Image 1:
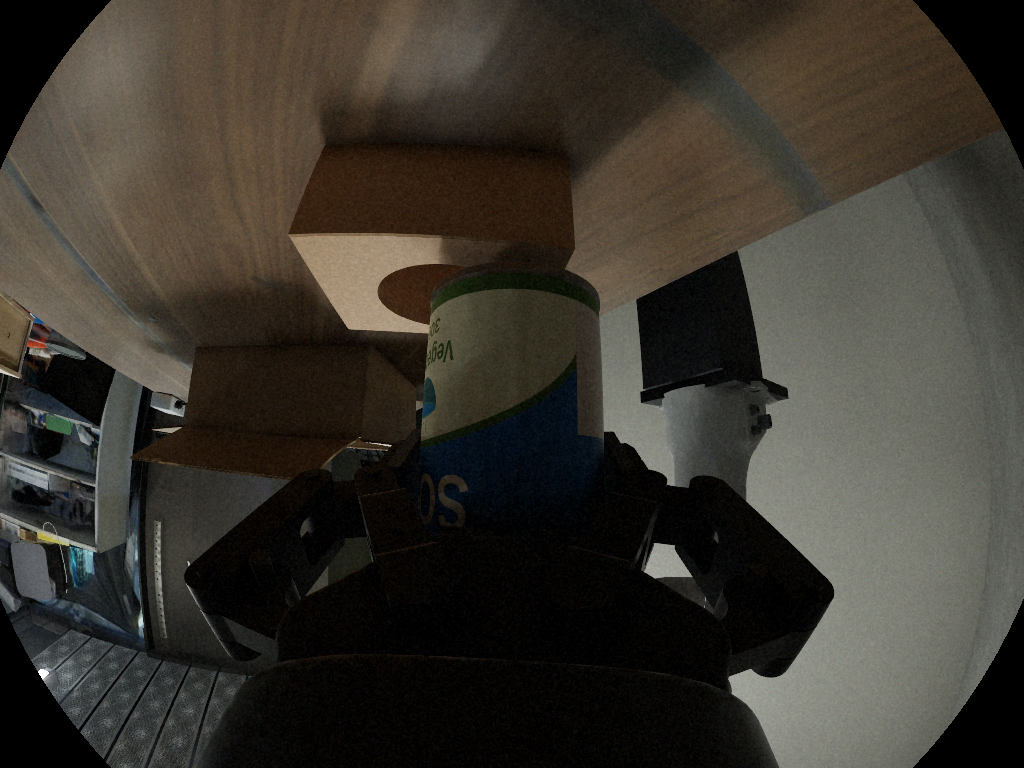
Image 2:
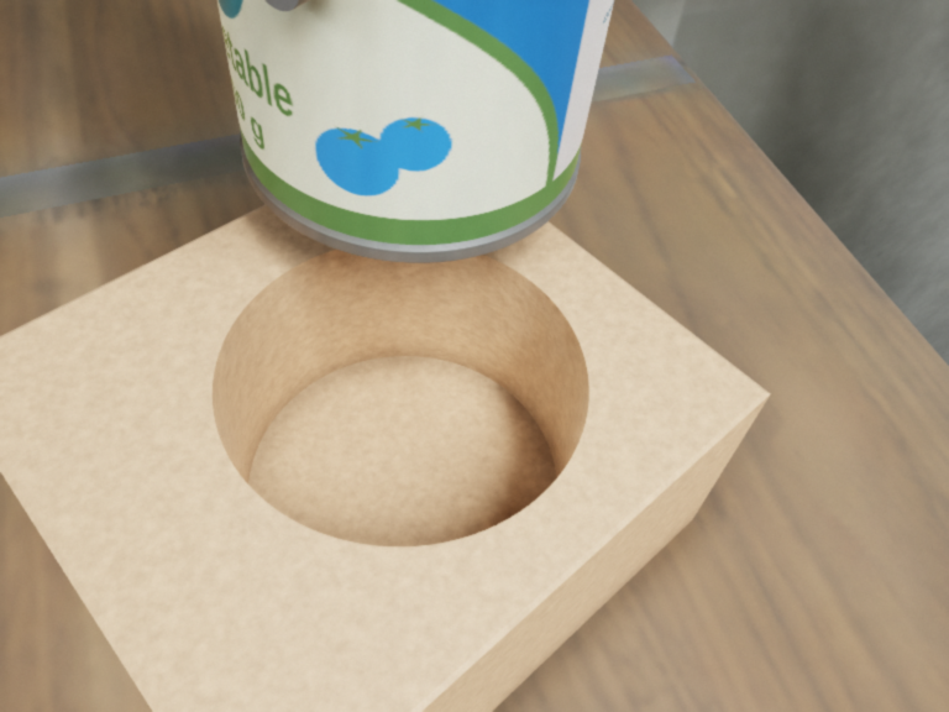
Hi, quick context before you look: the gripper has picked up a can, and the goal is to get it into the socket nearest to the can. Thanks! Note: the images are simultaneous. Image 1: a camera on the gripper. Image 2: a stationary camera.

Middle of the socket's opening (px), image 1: (445, 300)
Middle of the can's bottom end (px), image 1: (515, 305)
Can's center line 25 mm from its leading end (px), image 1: (514, 365)
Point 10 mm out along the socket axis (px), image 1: (443, 319)
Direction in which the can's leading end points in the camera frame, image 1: [0.02, -0.97, 0.24]
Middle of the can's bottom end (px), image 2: (413, 141)
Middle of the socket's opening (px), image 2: (404, 372)
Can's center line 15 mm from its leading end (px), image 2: (415, 75)
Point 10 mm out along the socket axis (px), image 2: (404, 337)
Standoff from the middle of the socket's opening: 1.61 cm
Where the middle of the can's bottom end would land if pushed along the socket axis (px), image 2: (413, 203)
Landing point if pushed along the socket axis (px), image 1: (516, 270)

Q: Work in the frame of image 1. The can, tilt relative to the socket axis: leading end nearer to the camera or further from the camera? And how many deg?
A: 0.8 deg nearer

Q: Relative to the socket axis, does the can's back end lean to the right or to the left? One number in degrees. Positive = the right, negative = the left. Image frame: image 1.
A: 0.6

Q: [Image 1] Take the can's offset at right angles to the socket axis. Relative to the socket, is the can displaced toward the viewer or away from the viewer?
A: Toward the viewer

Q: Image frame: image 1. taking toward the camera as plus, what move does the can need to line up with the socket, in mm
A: -32.8 mm

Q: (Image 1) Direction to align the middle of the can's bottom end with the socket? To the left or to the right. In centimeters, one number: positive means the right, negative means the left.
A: -3.03

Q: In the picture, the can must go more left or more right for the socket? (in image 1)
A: More left

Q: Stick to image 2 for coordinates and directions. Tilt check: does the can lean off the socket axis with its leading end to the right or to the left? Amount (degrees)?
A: 1.0 deg left

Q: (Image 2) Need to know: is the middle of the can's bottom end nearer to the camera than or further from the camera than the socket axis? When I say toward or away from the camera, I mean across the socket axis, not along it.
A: Further

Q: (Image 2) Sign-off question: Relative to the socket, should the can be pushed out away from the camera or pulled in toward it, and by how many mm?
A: In toward the camera, 44.6 mm
